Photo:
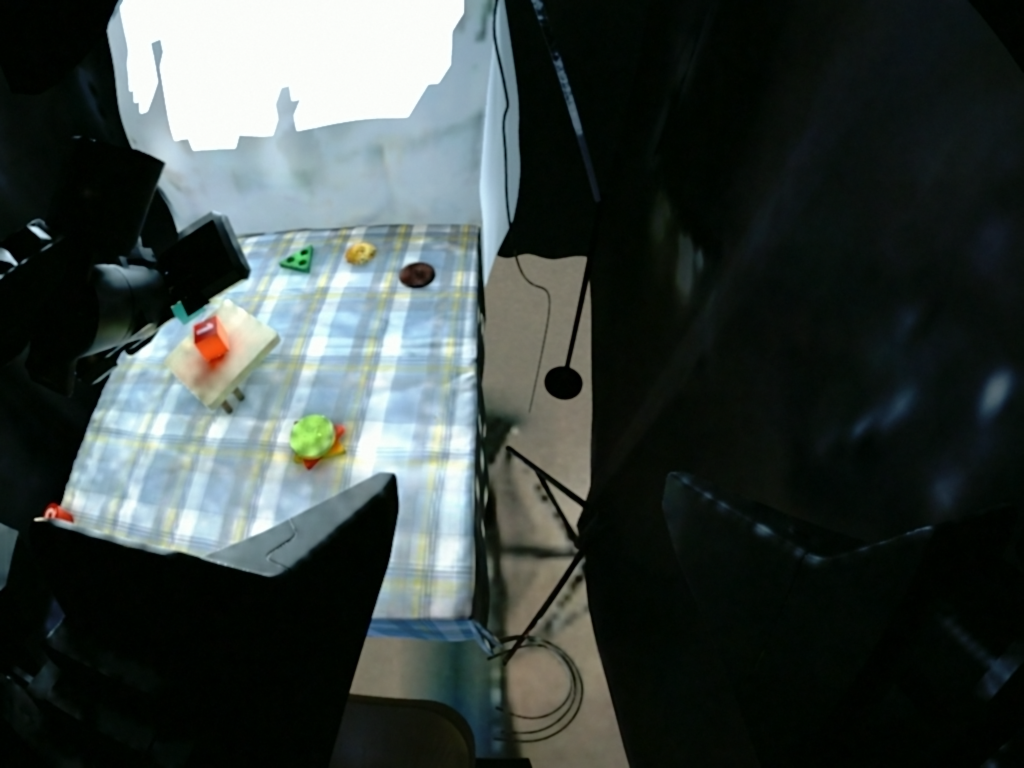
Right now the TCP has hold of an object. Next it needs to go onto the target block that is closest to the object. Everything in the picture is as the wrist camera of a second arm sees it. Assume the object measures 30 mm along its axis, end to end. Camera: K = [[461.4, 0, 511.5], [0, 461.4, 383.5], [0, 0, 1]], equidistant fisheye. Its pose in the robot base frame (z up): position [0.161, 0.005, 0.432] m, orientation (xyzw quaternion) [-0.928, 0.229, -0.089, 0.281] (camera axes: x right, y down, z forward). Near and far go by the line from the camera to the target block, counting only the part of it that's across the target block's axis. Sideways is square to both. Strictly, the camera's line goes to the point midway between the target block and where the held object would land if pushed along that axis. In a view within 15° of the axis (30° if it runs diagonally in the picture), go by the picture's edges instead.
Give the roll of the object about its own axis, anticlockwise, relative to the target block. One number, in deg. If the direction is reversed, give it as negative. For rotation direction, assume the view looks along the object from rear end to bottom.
3
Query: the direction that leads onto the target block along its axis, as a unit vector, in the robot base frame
[0.00, 0.00, -1.00]
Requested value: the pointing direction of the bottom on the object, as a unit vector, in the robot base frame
[0.15, 0.03, -0.99]
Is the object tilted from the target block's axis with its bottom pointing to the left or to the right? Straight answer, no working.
Right
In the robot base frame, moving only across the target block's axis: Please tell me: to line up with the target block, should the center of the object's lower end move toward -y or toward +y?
-y
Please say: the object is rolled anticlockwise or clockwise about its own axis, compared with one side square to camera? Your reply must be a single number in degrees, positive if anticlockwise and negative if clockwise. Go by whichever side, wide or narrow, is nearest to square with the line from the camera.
-22
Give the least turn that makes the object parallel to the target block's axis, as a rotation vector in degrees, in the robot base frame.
[-2, 9, 0]
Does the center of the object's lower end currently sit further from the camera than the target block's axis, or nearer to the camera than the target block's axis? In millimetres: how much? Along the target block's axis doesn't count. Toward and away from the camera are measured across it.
3.0 mm further
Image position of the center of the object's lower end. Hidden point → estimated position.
[194, 308]
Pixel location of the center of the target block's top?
[204, 329]
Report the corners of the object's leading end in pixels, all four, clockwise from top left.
[182, 307], [204, 292], [206, 310], [184, 325]
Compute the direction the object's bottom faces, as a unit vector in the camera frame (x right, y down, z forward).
[0.09, 0.48, 0.87]
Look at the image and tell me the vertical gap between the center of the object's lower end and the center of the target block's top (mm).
27.2
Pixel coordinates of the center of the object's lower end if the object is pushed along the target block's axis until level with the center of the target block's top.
[205, 326]
